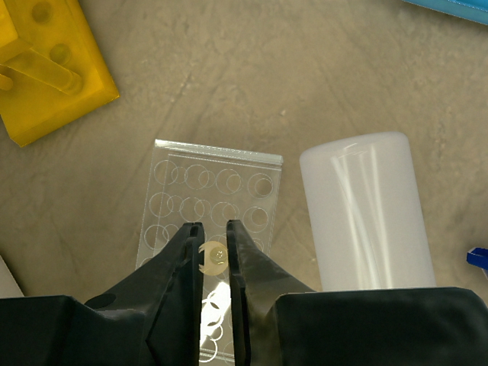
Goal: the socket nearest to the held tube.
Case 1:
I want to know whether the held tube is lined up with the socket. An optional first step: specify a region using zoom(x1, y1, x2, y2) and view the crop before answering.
zoom(170, 200, 270, 300)
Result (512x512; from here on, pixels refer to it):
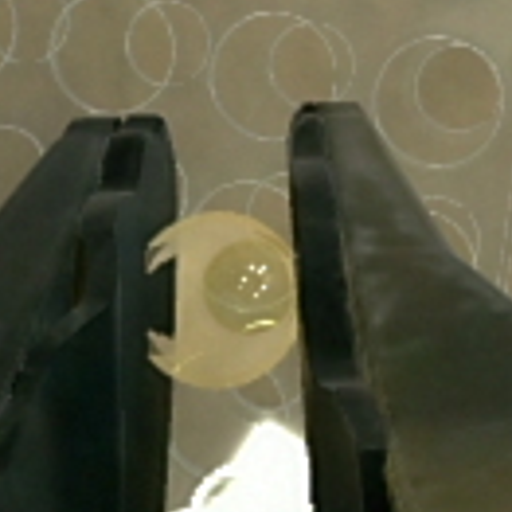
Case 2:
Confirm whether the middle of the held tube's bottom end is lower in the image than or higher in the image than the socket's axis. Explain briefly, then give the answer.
Leading end at (250, 285), socket at (247, 246)
Gap along the axis ≈ 2.5 mm
Pushed straight in, it lands at (255, 281)
Its miss has a component of 35.7 px toward the bottom of the picture
Scale that way ≈ 9.28 px/mm
Offset = 35.7 / 9.28 = 3.8 mm
Answer: lower
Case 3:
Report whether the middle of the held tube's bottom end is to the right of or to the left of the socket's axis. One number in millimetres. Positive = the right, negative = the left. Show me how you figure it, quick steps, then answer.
Leading end at (250, 285), socket at (247, 246)
Gap along the axis ≈ 2.5 mm
Pushed straight in, it lands at (255, 281)
Its miss has a component of 7.3 px to the right
Scale that way ≈ 9.08 px/mm
Offset = 7.3 / 9.08 = 0.8 mm
Answer: 0.8
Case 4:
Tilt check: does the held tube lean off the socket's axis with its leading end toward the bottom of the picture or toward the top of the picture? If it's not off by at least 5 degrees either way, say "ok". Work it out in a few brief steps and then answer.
Leading end at (250, 285)
50 mm back along its center line: (231, 293)
If it were straight, that would be at (133, 382)
The difference has a component of 88.3 px toward the top of the picture
At about 12.37 px/mm, that's 88.3 / 12.37 = 7.1 mm
Its tail end leans asin(7.1 / 50) = 8° that way, so its leading end points toward the bottom of the picture
Answer: down
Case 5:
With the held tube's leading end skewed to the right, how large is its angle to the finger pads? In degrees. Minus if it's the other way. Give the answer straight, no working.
0
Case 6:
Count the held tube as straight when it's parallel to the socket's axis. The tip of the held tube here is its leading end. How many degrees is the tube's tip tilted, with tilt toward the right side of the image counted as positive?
-9°
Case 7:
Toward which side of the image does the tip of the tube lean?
Left
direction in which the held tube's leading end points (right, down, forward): [-0.03, 0.18, 0.98]
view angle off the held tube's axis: 2 degrees
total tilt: 12 degrees
